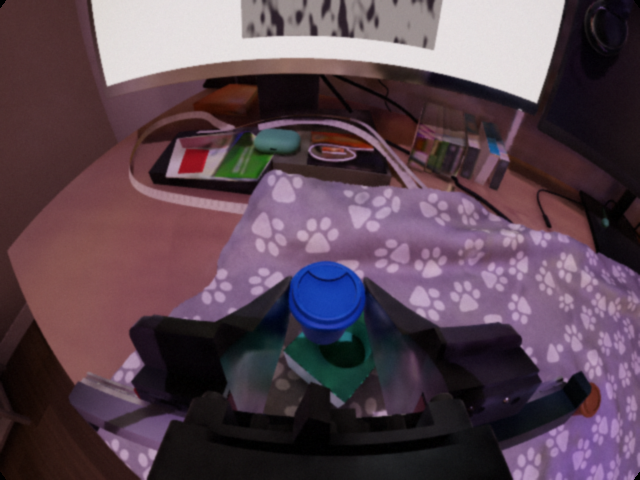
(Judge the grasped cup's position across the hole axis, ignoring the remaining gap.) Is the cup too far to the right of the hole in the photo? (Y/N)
N

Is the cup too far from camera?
Yes
